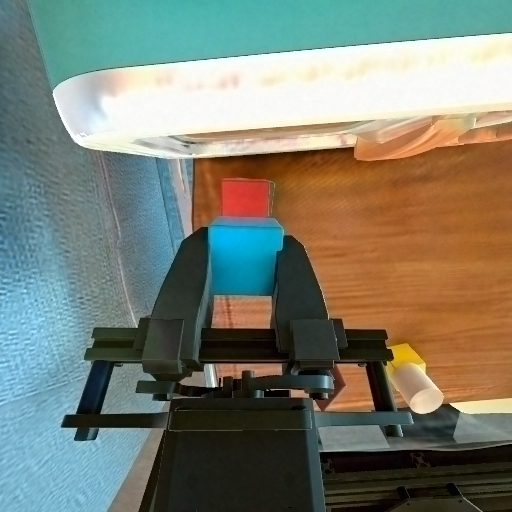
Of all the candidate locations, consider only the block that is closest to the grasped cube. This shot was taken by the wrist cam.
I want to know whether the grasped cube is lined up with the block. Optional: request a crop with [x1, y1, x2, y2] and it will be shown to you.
[170, 140, 370, 340]
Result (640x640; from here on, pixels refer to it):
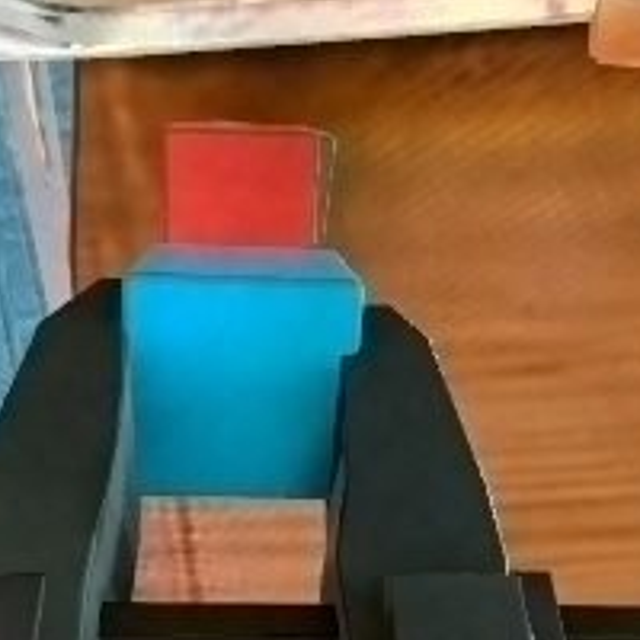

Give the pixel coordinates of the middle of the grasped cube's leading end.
(241, 338)

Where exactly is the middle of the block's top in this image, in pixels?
(239, 287)

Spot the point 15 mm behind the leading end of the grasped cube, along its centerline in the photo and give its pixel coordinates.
(240, 363)

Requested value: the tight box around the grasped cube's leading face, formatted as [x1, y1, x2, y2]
[148, 242, 338, 426]

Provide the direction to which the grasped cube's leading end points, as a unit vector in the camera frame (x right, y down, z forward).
[-0.04, -0.28, 0.96]

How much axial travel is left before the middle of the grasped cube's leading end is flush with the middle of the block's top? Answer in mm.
Can't tell exactly from nearly end-on: about 27 to 44 mm. A look from the side would help.

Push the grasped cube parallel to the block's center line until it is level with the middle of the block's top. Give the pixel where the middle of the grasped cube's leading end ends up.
(241, 289)

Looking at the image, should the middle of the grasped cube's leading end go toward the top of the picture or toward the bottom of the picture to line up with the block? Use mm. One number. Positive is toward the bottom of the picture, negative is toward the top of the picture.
0

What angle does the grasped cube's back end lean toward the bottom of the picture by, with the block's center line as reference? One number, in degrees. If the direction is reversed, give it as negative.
-3

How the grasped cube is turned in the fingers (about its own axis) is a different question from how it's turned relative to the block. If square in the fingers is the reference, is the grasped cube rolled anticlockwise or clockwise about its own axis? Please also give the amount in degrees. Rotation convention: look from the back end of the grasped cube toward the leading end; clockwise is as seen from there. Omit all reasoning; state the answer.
1 degree clockwise

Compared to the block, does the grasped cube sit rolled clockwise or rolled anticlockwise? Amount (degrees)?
1 degree clockwise
